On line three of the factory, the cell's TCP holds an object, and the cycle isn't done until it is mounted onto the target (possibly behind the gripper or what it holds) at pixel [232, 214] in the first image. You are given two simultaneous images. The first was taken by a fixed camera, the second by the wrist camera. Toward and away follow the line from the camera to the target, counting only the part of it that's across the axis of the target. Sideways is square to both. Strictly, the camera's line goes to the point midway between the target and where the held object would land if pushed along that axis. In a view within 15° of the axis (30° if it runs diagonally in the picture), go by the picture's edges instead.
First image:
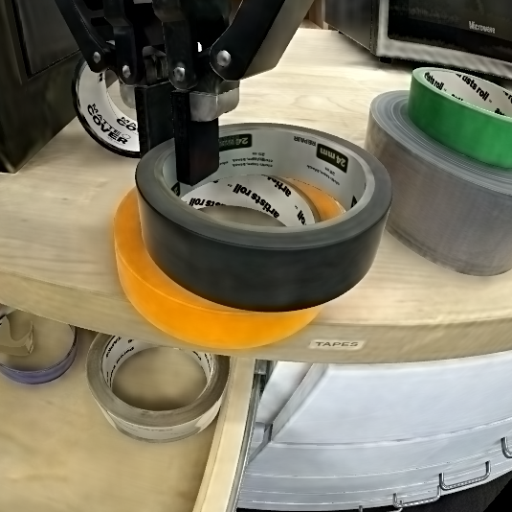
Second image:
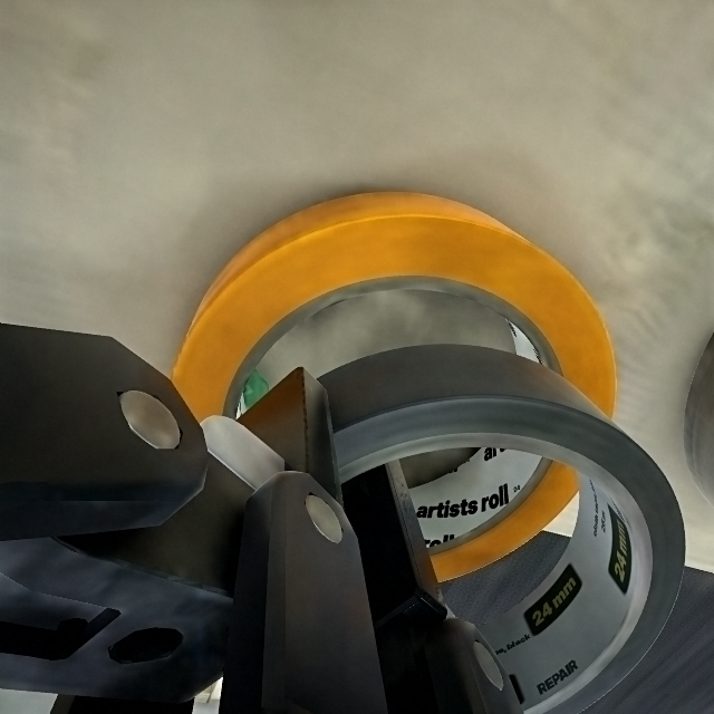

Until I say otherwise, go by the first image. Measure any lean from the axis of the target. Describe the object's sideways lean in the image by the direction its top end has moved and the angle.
Left, 2°
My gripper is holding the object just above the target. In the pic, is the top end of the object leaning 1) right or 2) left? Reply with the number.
2
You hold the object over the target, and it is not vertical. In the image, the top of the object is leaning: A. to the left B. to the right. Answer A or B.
A
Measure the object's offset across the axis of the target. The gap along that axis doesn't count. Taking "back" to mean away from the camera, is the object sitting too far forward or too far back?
too far forward
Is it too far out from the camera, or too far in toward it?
Too far in toward the camera, 14.2 mm.
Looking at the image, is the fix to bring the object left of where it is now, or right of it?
The fix is to bring it left.
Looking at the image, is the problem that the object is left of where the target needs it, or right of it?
It's right of it.
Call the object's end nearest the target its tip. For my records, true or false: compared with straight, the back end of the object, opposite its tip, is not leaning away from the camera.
False
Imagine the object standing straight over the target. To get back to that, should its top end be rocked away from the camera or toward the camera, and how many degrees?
Toward the camera, 5 degrees.
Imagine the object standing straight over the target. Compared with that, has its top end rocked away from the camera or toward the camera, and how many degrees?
Away from the camera, 5 degrees.
